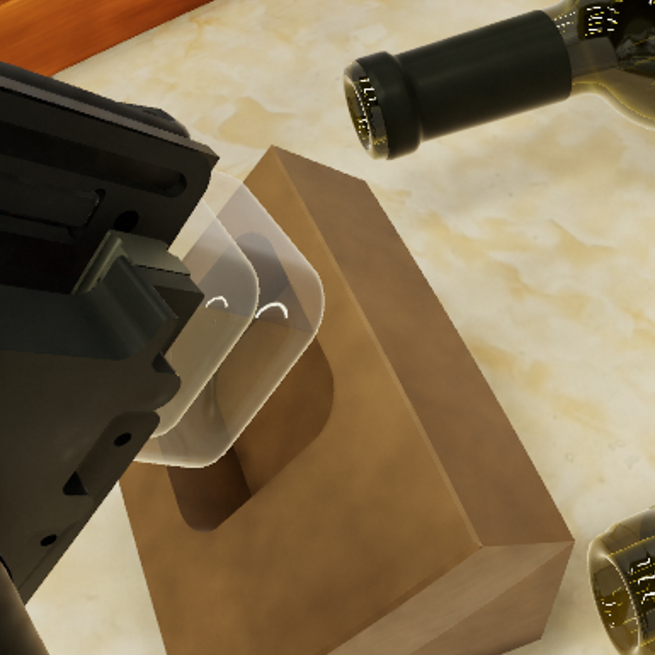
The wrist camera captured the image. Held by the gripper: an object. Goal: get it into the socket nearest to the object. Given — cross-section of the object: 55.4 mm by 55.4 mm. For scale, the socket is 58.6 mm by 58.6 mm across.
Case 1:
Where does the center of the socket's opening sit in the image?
[225, 382]

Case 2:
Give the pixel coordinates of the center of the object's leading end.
[223, 321]

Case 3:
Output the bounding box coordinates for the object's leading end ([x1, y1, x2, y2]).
[130, 172, 344, 480]

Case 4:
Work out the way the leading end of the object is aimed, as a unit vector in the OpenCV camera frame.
[0.80, 0.25, 0.54]

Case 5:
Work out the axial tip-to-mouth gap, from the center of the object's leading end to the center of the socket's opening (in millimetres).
5.3

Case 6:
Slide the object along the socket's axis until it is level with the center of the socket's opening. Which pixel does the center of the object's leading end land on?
[240, 325]

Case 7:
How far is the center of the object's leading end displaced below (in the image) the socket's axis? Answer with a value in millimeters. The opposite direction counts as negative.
-13.9

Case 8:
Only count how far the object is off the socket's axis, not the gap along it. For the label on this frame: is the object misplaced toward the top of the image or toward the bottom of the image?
Top

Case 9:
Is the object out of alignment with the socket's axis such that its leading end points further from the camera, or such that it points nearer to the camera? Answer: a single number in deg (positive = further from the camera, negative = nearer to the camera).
2.6

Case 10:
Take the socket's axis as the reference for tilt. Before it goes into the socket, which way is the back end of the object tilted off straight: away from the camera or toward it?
The back end is tilted 2.6° toward the camera.

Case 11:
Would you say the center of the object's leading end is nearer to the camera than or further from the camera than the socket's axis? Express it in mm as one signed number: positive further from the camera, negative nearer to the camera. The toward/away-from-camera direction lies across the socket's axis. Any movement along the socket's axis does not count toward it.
-1.6

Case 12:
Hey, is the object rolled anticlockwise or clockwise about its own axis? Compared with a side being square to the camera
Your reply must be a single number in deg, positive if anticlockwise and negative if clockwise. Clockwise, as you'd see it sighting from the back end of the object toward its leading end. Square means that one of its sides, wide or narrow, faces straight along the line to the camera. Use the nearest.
-30.7

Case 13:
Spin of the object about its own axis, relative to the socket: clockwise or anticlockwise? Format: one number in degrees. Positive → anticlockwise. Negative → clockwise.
9.8

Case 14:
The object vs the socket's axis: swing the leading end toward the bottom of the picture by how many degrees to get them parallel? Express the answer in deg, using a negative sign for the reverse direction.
-1.2

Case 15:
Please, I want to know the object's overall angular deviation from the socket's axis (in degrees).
2.8
